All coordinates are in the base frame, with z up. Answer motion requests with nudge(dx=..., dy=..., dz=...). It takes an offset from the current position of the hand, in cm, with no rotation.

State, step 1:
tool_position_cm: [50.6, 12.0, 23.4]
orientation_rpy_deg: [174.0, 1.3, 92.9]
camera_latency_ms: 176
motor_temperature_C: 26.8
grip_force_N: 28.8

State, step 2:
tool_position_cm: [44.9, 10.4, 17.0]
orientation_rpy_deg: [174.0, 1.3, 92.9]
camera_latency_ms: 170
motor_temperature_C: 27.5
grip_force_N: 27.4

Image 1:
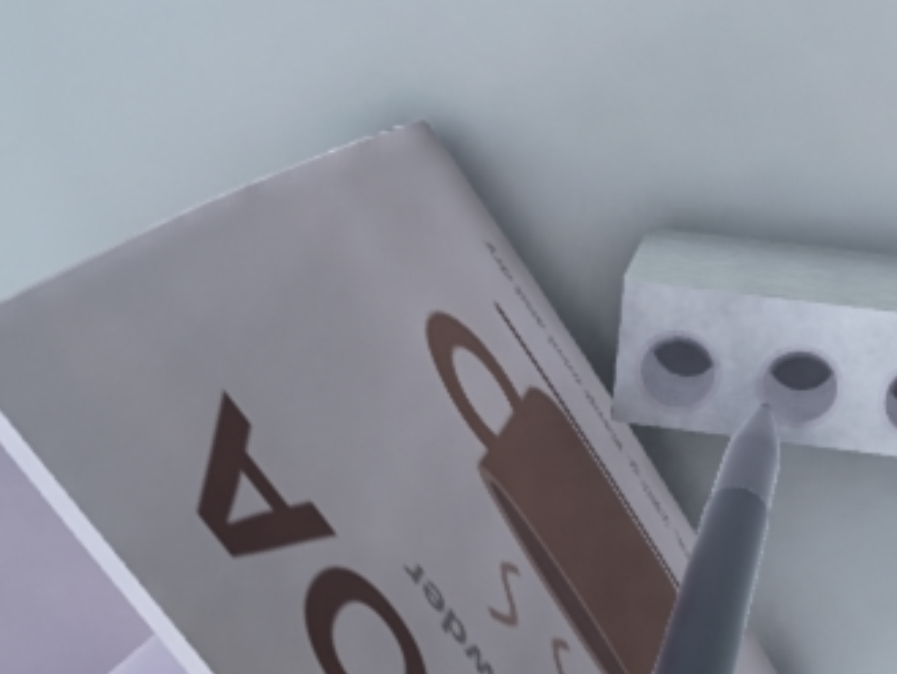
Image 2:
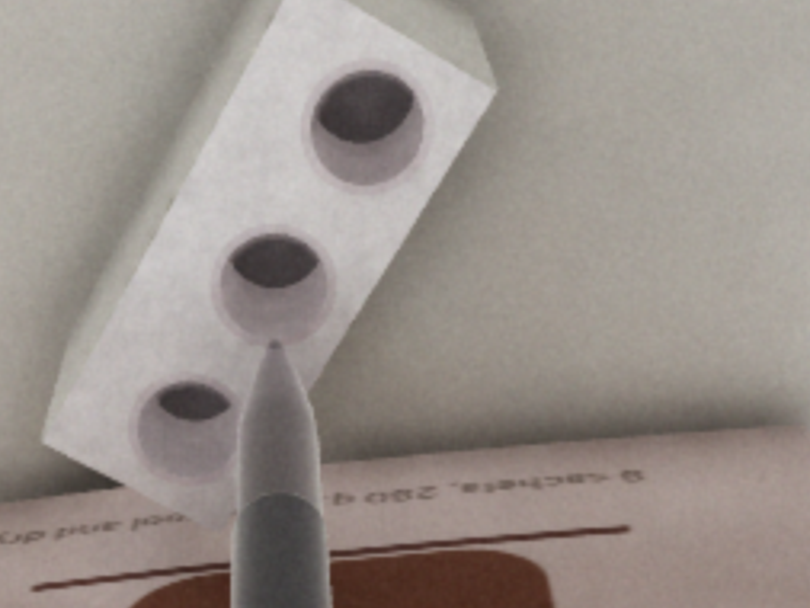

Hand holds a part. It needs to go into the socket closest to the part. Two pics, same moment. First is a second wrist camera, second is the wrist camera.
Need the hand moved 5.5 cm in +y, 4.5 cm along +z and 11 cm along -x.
nudge(dx=-11.0, dy=5.5, dz=4.5)
